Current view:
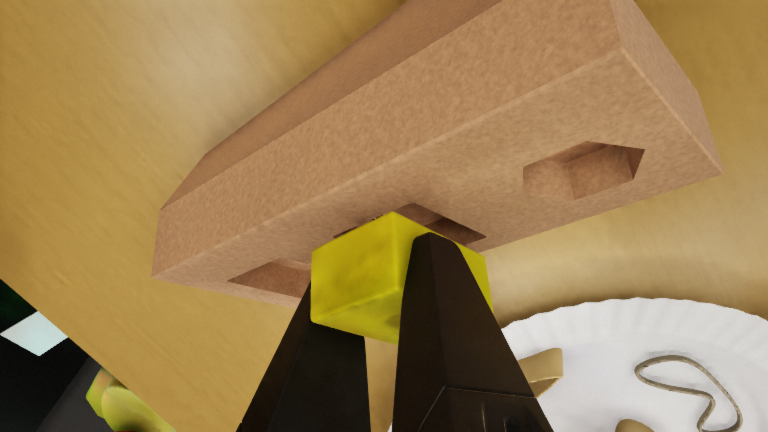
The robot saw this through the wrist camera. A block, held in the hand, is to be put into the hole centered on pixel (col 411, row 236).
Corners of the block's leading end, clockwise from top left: (308, 248), (392, 207), (487, 254), (403, 284)
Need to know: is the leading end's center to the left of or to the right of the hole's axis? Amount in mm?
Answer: 3.3 mm left
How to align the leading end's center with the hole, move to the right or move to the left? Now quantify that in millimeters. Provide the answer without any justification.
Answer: 3.3 mm right
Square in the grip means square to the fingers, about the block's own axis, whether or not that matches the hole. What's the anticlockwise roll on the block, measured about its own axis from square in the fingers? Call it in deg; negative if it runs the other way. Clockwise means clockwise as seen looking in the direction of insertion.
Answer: 3
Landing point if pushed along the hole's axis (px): (396, 206)
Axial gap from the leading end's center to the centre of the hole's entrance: 11.8 mm
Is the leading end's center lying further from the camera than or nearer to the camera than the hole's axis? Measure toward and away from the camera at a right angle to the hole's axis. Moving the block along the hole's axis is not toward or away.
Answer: Nearer
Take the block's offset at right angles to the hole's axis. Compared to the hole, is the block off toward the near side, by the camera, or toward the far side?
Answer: Toward the near side, 20.6 mm.
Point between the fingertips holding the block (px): (384, 254)
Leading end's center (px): (399, 251)
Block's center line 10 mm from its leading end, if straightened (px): (401, 292)
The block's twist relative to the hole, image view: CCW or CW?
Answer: CCW
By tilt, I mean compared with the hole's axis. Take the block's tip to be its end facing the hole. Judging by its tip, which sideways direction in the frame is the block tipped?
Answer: Right
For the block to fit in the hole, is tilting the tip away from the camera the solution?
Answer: No
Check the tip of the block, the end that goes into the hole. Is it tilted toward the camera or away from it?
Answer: Away from it
